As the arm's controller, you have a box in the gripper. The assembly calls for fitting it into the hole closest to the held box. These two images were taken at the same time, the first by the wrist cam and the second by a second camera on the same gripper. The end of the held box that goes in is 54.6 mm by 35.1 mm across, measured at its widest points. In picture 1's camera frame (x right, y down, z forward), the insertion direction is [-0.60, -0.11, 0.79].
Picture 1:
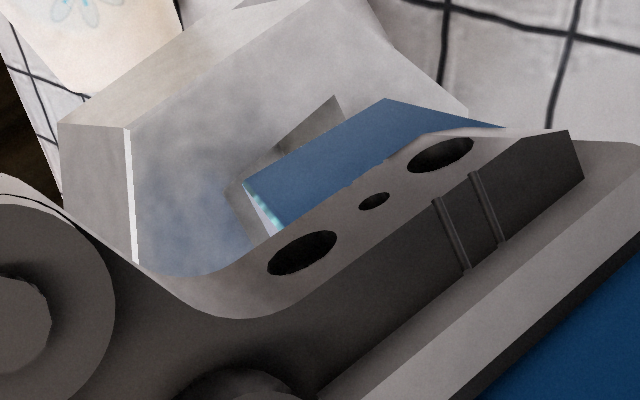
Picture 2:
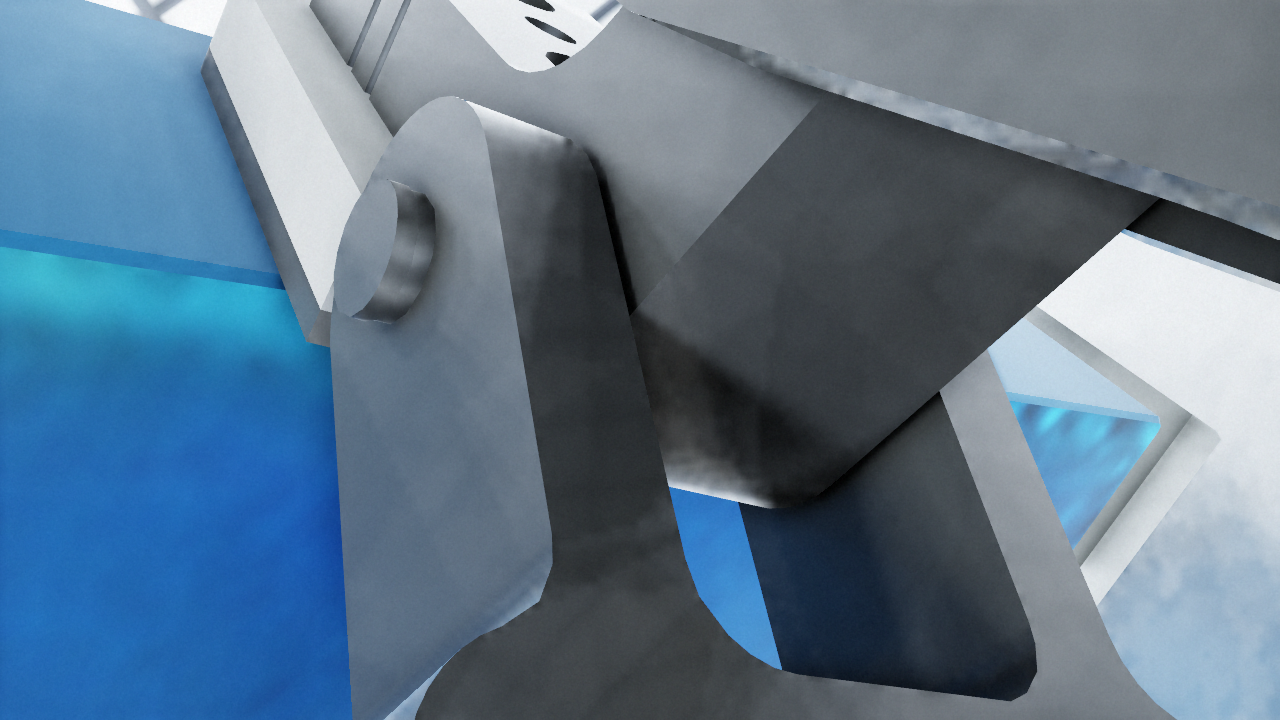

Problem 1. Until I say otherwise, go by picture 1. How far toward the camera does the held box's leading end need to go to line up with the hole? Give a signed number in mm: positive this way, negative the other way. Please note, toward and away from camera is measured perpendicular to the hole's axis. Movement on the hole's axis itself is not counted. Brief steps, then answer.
Picture 1: leading end at [362, 243], hole at [331, 236]
Picture 2: leading end at [900, 529], hole at [970, 560]
Let g be the gap along the axis, d the offset away from picture 1's camera, and s the offset downward in picture 1
s ≈ -0.2 mm
In picture 1 it looks 7.1 mm out along the axis: 0.64 g + 0.77 d = 7.1
In picture 2 it looks 0.0 mm across the axis (down is positive): -0.92 d - 0.4 s = 0.0
Solving: g = 11.0 mm, d = 0.1 mm
=> +0.1
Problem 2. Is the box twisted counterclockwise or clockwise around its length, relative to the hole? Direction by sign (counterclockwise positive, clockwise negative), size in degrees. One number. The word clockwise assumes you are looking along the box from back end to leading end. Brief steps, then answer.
Across its leading end, its midline runs from [294, 281] to [428, 205]
Matched to the hole, that would run from [296, 285] to [427, 201]
So it's rolled about 3° clockwise
=> -3
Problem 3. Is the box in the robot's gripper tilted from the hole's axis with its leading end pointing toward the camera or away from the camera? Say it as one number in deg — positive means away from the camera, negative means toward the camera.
+20
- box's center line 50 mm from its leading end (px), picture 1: [465, 336]
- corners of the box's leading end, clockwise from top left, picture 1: [237, 176], [381, 98], [471, 301], [345, 376]
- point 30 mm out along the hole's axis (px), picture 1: [423, 259]
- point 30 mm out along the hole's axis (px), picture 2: [770, 473]
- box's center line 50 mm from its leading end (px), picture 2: [572, 529]
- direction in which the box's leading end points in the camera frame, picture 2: [0.69, 0.09, 0.72]
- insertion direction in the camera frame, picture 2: [0.80, 0.37, 0.47]
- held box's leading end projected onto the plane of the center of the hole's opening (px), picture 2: [969, 559]
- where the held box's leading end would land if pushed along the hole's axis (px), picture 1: [331, 235]
